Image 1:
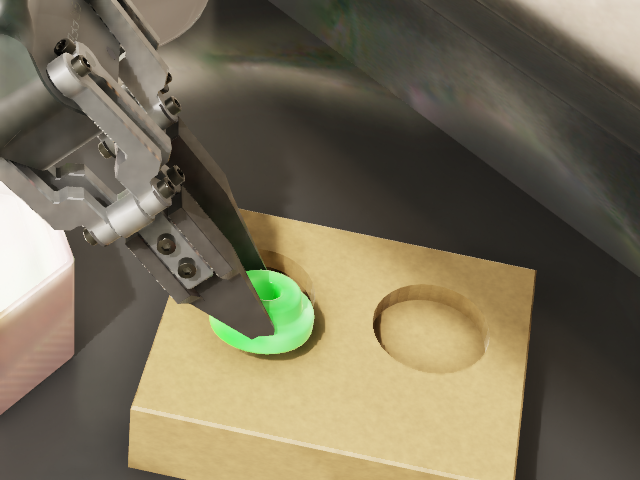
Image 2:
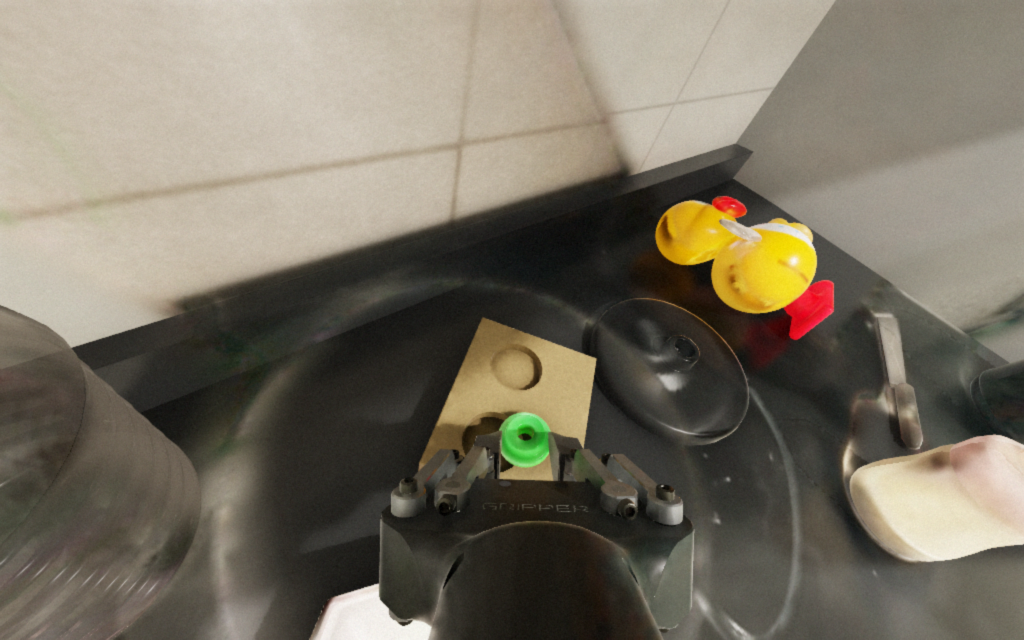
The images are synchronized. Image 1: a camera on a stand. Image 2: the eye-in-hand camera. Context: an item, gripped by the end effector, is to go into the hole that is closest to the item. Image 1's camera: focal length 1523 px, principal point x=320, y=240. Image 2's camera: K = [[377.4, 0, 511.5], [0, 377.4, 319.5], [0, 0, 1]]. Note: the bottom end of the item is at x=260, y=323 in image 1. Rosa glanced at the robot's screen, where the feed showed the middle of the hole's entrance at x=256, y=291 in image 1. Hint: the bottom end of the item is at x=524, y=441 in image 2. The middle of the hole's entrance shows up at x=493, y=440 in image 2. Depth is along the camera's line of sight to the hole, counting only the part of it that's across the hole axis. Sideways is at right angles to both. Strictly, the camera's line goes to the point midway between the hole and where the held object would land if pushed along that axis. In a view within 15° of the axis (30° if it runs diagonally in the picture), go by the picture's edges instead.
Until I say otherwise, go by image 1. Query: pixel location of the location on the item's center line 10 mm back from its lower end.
x=264, y=297

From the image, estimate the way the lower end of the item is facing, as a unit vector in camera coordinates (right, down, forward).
[-0.14, 0.83, 0.54]

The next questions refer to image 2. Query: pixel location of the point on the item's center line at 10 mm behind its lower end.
x=525, y=434

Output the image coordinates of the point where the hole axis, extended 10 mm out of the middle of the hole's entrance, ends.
x=496, y=434

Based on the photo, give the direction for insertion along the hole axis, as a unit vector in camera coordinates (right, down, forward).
[-0.22, 0.61, 0.76]

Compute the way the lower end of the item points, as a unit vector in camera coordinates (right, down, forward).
[-0.01, 0.65, 0.76]

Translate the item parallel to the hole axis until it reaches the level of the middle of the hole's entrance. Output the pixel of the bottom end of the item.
x=522, y=444

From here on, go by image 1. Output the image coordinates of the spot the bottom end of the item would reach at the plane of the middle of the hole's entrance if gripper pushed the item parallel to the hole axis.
x=259, y=334

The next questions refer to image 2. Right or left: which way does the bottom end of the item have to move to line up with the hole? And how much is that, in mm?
16 mm left

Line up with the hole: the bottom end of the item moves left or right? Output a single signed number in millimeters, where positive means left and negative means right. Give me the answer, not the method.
16

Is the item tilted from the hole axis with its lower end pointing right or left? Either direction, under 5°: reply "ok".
right

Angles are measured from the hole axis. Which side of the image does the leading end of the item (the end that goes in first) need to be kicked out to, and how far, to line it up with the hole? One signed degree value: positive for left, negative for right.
11.7°

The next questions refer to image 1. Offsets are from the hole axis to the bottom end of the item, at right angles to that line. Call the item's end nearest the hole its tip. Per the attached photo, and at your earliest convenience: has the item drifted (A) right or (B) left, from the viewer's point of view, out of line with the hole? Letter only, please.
A

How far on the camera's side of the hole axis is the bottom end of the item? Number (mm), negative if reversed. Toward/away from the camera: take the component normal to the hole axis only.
18

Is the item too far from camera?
No
